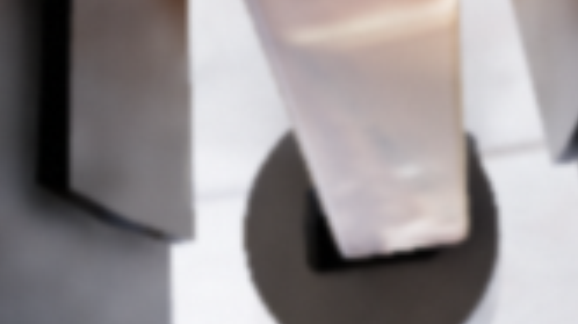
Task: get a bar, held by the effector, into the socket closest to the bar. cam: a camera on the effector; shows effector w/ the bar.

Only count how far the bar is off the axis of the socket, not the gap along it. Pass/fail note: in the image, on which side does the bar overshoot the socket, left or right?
Right
